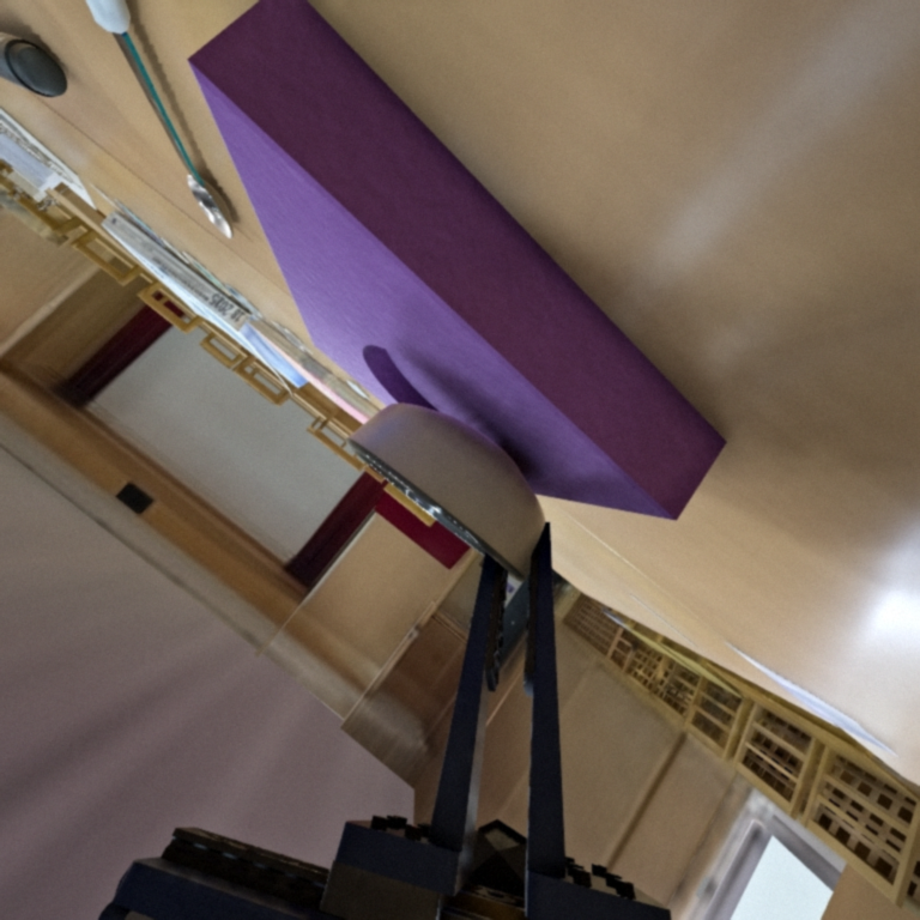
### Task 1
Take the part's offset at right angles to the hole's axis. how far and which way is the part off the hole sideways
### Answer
24 mm right

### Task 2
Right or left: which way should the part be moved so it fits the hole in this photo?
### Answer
left

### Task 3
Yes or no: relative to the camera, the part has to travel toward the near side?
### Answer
No

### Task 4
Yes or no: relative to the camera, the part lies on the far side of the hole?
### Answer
No

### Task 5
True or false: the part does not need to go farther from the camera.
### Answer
False
